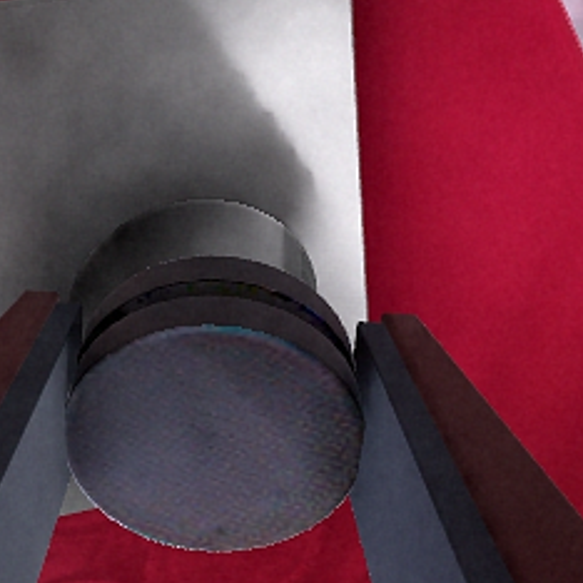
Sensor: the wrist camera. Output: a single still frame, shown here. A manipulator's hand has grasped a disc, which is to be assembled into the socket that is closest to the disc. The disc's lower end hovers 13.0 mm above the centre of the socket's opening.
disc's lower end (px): (215, 367)
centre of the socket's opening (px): (194, 312)
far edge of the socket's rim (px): (222, 407)
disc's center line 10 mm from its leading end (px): (213, 428)
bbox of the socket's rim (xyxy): [66, 199, 316, 412]
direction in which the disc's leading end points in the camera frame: [0.05, -0.44, 0.89]
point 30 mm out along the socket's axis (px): (241, 477)
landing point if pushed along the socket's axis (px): (197, 307)
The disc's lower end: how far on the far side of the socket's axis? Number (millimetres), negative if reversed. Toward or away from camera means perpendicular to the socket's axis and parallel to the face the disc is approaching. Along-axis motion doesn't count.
-0.7
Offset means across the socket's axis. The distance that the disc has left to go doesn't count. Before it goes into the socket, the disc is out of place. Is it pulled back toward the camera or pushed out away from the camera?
Pulled back
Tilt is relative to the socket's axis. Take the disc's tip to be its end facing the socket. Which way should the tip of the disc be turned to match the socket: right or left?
Left
